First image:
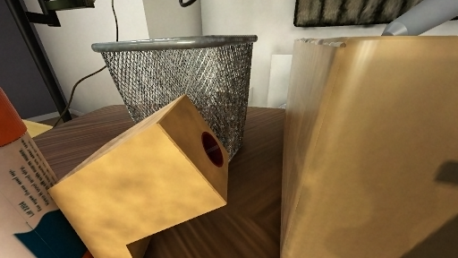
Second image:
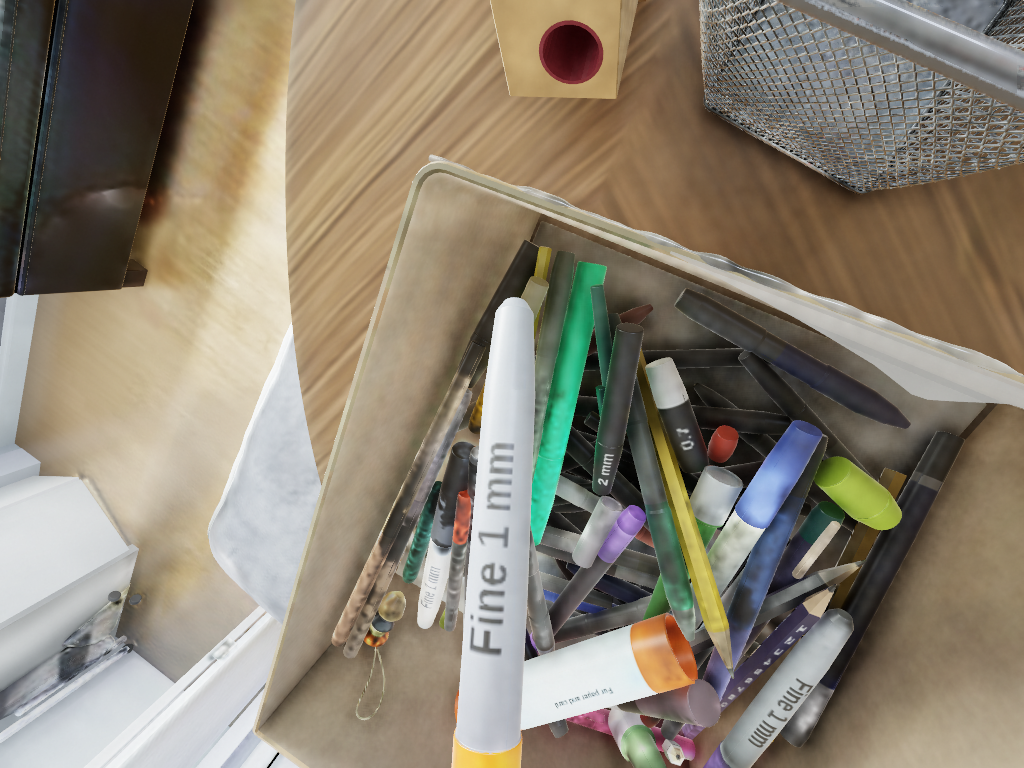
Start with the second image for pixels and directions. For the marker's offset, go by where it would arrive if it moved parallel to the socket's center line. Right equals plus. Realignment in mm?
-1.8 mm

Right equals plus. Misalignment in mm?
1.8 mm

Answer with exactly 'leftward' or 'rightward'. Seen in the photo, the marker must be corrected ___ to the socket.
leftward

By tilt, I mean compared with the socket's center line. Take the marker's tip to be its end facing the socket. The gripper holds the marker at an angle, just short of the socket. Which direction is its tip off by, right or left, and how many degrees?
Left, 10 degrees

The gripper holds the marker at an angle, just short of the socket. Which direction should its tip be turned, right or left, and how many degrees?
Right, 10 degrees

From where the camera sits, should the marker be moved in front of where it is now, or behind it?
behind

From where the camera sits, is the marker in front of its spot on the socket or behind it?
in front

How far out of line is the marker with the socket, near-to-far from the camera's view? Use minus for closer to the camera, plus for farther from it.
-7.1 mm
